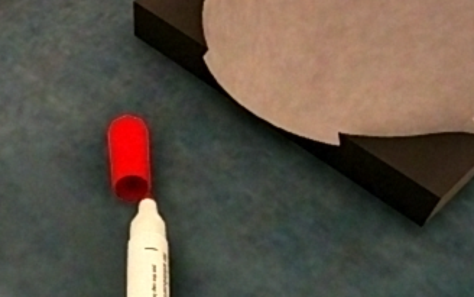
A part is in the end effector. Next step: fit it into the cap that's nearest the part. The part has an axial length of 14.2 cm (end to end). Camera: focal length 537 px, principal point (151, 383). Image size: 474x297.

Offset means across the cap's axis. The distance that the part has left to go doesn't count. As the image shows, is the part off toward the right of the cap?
Yes
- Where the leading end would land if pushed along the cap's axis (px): (145, 172)
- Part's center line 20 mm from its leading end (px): (147, 233)
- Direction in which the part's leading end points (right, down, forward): [-0.01, -0.88, 0.47]
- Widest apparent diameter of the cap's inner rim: 33 px
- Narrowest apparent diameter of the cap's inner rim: 24 px

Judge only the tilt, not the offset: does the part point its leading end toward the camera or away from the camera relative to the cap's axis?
Away

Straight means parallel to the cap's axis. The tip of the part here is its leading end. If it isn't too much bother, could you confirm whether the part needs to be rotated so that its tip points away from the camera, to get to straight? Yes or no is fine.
No

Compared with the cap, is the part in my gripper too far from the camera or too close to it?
It's too close to the camera.
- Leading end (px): (147, 194)
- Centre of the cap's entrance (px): (131, 188)
